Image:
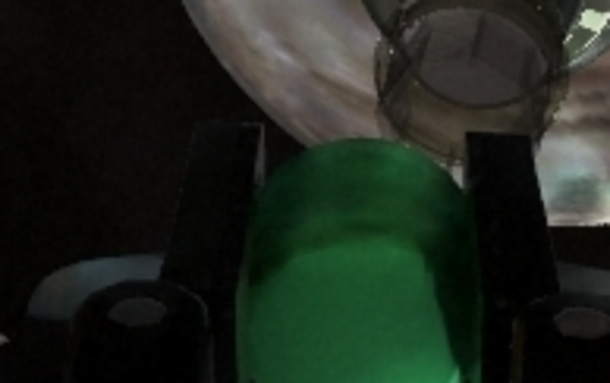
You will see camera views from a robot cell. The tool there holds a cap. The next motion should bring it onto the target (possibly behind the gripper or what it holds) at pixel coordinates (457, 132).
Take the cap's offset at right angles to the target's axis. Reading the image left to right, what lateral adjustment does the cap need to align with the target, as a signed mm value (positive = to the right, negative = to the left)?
+8 mm
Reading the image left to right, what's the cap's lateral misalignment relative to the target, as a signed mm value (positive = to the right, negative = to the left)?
-8 mm
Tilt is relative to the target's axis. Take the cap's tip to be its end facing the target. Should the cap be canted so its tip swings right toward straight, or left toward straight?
Right
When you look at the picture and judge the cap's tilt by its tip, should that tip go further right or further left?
The tip should go further right.
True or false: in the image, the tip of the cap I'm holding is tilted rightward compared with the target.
False
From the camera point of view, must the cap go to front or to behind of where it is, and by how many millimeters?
To front, 5 mm
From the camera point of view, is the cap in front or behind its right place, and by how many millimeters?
Behind, 5 mm
